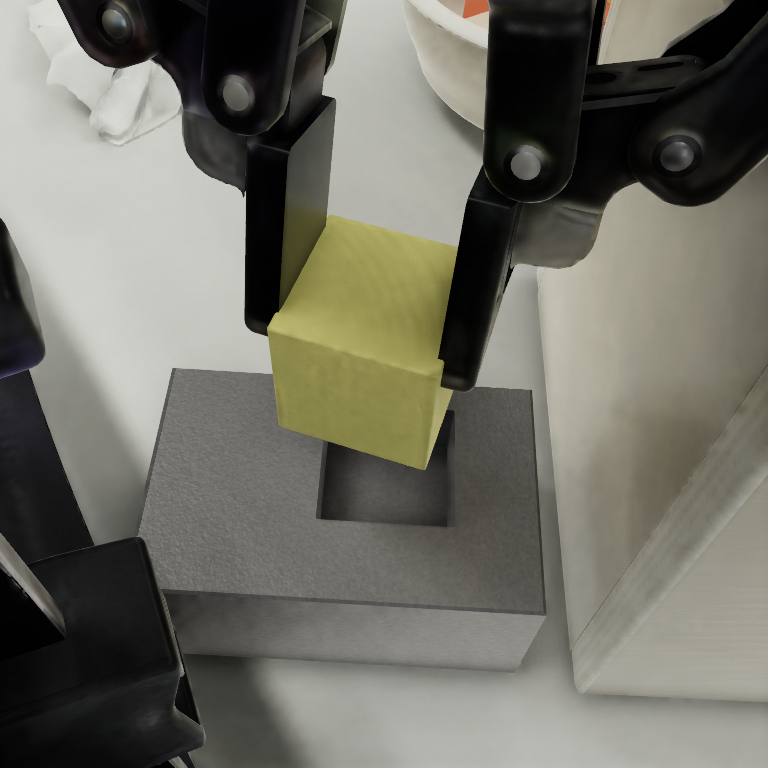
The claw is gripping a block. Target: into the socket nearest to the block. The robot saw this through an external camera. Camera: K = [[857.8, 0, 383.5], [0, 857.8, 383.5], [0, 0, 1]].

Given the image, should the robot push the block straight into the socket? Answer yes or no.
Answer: No. Roll the block 15.8° anticlockwise, as seen from its rear end. Move the block 4.0 mm to the right and 2.6 mm away from the viewer. Then slide it straight in.

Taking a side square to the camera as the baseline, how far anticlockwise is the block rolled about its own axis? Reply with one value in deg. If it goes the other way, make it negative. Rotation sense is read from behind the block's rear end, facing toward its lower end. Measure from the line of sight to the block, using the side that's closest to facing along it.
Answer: -16.4

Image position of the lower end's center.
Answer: (375, 390)

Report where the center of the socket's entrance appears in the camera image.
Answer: (388, 462)

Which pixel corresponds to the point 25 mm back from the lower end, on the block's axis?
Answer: (379, 307)

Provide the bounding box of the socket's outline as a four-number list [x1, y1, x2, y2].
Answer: [315, 402, 455, 527]

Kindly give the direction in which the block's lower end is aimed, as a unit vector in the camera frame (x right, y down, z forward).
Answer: [-0.04, 0.59, 0.81]

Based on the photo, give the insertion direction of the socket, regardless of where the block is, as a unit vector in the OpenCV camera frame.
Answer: [-0.04, 0.57, 0.82]

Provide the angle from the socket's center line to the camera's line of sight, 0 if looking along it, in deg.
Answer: 29.7°

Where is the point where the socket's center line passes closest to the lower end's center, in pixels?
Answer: (395, 380)

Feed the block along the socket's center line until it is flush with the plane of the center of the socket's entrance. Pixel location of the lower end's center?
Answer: (370, 470)
